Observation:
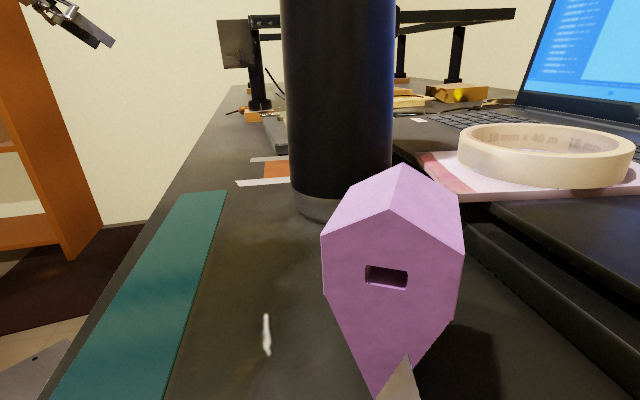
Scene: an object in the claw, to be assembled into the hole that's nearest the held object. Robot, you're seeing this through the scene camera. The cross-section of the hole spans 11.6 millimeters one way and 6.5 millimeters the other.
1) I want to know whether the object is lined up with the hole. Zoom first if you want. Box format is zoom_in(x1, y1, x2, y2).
zoom_in(330, 210, 520, 400)
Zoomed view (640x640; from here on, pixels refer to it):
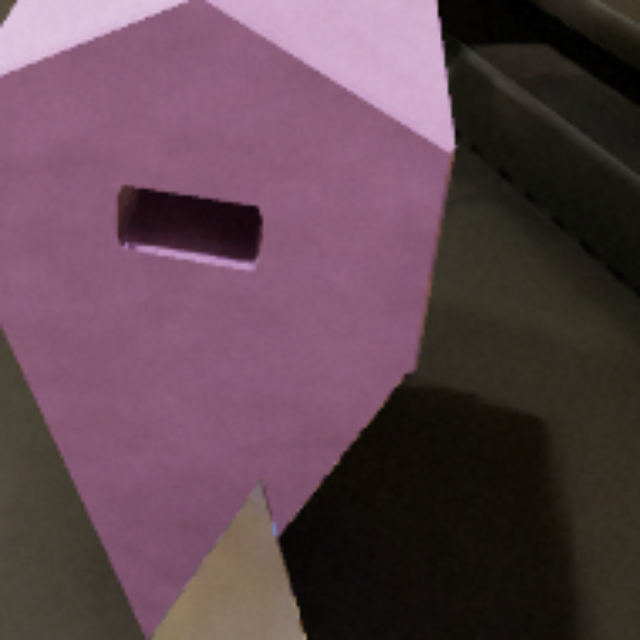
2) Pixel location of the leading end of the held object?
(258, 493)
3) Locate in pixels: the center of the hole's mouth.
(187, 227)
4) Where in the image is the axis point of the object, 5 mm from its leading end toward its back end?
(251, 558)
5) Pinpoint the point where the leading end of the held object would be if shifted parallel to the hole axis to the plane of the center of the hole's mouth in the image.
(282, 255)
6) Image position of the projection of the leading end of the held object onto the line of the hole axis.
(136, 450)
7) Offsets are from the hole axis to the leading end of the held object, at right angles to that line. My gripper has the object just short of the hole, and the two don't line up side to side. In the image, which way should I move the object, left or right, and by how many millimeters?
Left, 8 mm
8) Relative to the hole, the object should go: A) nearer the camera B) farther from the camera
A
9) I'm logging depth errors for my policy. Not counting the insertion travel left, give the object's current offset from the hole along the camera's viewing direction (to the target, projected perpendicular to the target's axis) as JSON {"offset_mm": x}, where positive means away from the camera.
{"offset_mm": 1}
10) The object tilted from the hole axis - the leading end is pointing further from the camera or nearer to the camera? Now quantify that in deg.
Further, 6 degrees
